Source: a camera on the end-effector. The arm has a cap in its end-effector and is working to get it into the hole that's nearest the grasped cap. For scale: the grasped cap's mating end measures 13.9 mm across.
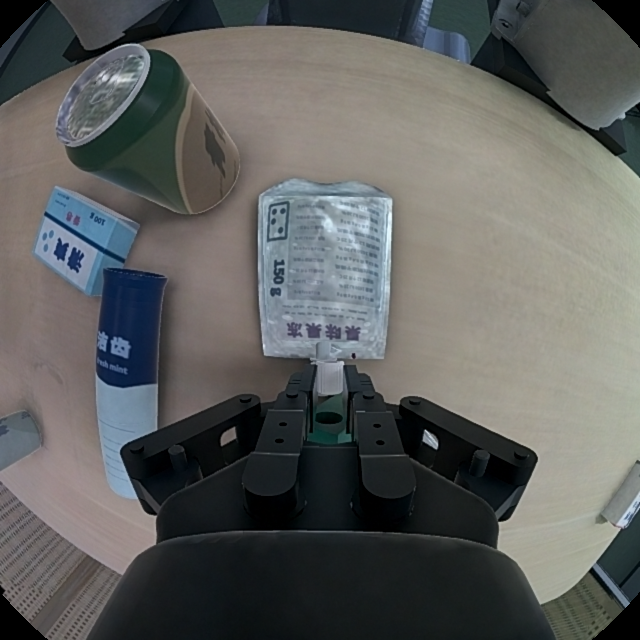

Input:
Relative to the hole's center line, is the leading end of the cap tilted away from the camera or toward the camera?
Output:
Toward
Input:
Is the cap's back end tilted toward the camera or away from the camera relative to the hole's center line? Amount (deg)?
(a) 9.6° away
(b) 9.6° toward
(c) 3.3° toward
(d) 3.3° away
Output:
a
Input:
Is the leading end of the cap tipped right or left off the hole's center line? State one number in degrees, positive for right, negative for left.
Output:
1.3
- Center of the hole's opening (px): (328, 417)
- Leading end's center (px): (329, 392)
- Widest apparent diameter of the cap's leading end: 26 px
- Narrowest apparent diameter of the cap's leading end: 5 px
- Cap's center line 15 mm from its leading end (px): (330, 365)
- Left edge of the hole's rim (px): (312, 417)
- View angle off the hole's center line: 64.4°
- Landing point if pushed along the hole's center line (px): (328, 414)
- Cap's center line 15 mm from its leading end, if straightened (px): (330, 366)
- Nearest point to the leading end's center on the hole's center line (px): (329, 395)
